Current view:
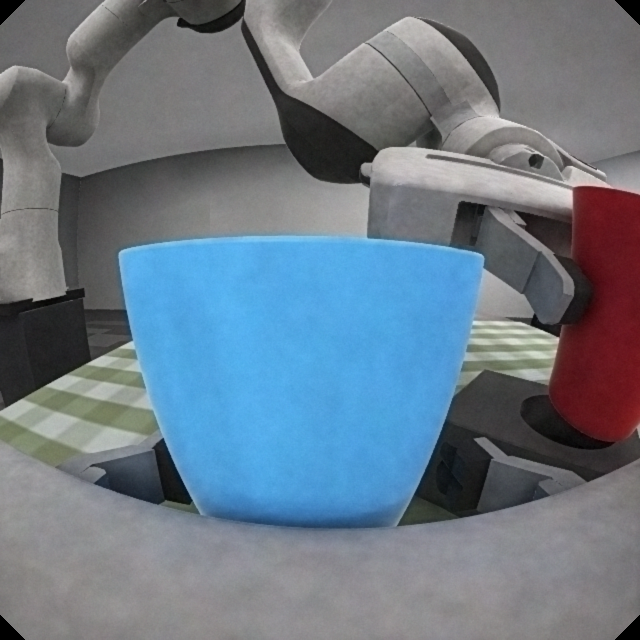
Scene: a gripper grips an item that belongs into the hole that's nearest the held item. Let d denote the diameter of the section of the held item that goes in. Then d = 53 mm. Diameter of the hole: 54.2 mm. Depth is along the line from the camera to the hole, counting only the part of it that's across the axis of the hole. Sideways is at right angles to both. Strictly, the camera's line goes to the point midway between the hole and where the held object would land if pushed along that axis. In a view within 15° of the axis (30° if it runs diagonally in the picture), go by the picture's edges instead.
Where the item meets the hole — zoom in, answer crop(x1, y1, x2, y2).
crop(280, 210, 640, 570)
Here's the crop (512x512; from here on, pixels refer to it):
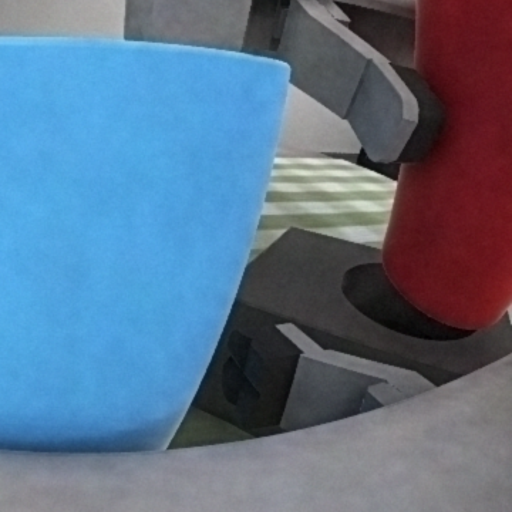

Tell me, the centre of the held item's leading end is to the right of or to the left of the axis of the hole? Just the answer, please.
right

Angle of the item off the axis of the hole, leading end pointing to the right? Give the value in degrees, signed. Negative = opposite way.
-10

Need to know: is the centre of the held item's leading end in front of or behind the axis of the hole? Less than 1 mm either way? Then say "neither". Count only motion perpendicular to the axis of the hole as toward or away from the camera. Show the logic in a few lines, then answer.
Leading end at (443, 279), hole at (413, 296)
Gap along the axis ≈ 11.1 mm
Pushed straight in, it lands at (431, 311)
Its miss has a component of 8.6 px toward the viewer
Scale that way ≈ 1.28 px/mm
Offset = 8.6 / 1.28 = 6.7 mm
Final answer: in front

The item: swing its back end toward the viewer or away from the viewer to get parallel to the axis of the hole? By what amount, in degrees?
away, 8°

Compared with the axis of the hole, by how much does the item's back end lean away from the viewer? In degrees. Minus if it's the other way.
-8

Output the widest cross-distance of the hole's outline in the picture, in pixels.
147 px

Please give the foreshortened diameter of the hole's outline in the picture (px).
67 px

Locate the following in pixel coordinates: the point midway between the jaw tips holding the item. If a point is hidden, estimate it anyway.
(504, 155)

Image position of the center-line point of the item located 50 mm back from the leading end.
(505, 120)

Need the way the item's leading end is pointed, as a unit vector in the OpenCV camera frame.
[-0.01, 0.91, 0.41]

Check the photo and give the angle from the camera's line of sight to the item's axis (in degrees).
63°

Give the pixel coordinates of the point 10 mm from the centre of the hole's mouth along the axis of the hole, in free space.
(421, 268)

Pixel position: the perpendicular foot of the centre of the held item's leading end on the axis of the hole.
(422, 265)

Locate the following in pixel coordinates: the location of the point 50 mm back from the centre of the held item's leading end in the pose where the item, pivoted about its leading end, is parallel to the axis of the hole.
(477, 110)
